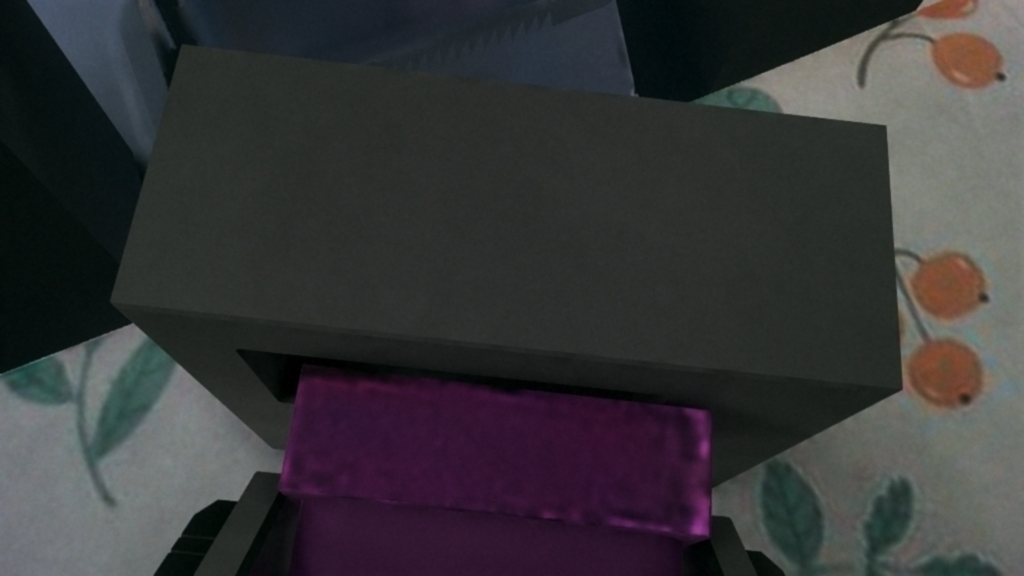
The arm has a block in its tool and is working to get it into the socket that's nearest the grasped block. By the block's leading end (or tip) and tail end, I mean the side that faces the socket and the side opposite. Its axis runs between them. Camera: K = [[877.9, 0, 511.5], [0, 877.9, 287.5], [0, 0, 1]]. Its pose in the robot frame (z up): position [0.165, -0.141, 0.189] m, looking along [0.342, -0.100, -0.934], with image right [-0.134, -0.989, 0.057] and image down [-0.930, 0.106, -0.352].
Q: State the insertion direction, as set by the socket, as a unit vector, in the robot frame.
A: [0.97, -0.23, 0.00]

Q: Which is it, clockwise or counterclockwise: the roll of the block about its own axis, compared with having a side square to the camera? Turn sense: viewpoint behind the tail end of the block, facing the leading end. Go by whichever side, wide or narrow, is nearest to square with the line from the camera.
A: Clockwise

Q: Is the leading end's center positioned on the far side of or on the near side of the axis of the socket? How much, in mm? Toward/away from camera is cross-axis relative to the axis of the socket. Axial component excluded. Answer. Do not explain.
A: 2.0 mm to the near side

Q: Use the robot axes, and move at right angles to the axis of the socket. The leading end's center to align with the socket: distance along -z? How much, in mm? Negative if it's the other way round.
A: 1.9

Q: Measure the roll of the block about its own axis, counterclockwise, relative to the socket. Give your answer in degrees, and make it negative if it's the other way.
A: -1

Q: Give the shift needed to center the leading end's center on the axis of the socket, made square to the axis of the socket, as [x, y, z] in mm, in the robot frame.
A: [2.0, 8.4, -1.9]

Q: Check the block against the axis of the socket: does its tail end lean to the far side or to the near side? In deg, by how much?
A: 1 degree to the near side

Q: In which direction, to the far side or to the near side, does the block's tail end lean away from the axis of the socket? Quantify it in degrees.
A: 1 degree to the near side

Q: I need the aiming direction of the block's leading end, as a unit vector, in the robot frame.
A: [0.97, -0.23, -0.02]

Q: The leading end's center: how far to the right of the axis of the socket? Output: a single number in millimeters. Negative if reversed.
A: 8.6

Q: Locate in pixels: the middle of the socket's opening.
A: (453, 399)

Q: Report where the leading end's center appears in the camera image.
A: (503, 411)

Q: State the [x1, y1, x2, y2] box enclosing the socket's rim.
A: [233, 348, 670, 440]

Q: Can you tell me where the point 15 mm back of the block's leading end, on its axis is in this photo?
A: (493, 501)

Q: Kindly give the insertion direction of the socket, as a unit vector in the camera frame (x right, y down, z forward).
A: [0.10, -0.93, 0.36]

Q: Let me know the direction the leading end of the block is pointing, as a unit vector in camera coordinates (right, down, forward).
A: [0.10, -0.92, 0.37]

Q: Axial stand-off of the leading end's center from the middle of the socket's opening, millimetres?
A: 1.7 mm

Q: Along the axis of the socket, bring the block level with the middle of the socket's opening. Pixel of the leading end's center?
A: (504, 402)
